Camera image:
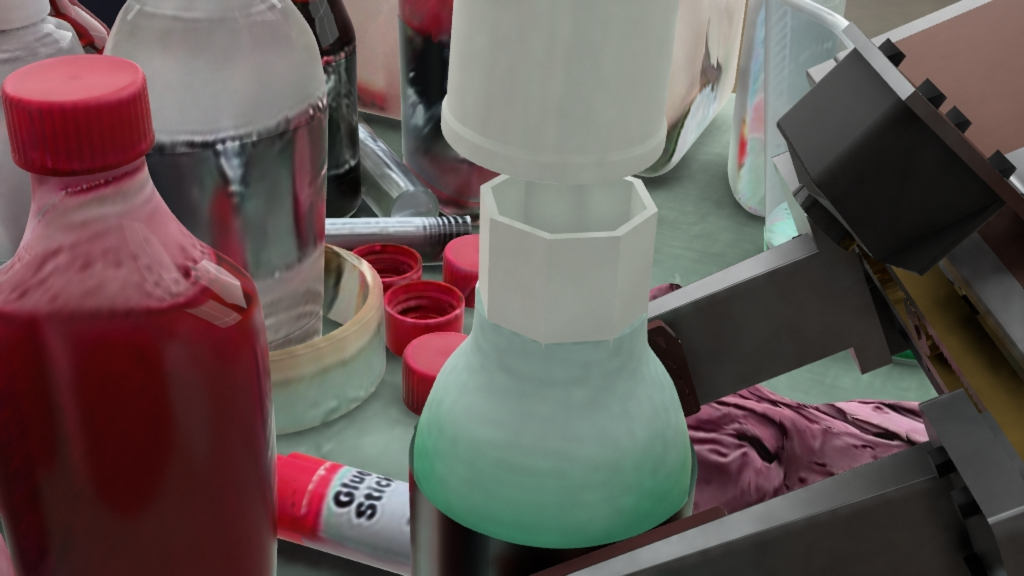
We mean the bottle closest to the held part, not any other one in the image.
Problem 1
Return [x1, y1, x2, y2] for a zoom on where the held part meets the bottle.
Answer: [430, 0, 800, 370]
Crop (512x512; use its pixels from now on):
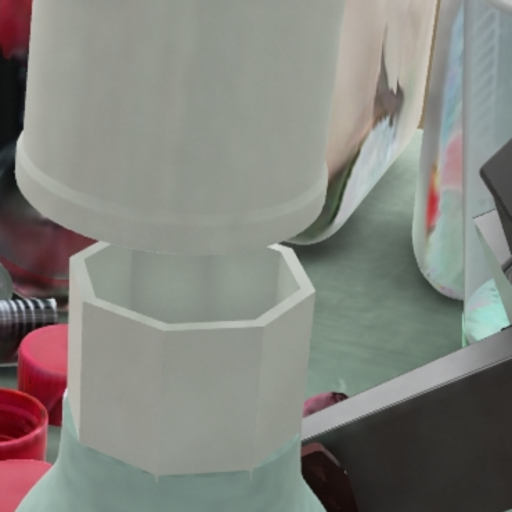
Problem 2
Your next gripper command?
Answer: Swing the held part's top 3 degrees left, pivoting on its leading end. Shift the held part 0.28 cm right. Then push it straight on.
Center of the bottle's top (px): (191, 273)
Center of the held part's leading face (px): (168, 192)
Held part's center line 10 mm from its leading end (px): (178, 99)
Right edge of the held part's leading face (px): (322, 207)
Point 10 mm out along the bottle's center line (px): (197, 184)
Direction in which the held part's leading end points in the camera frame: [-0.08, 0.85, 0.53]
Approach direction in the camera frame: [-0.03, 0.86, 0.51]
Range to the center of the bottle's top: 17.7 cm
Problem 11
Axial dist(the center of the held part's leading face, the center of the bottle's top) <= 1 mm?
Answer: No
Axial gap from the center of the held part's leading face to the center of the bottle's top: 0.90 cm
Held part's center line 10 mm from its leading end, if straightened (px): (173, 98)
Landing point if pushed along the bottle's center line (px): (164, 272)
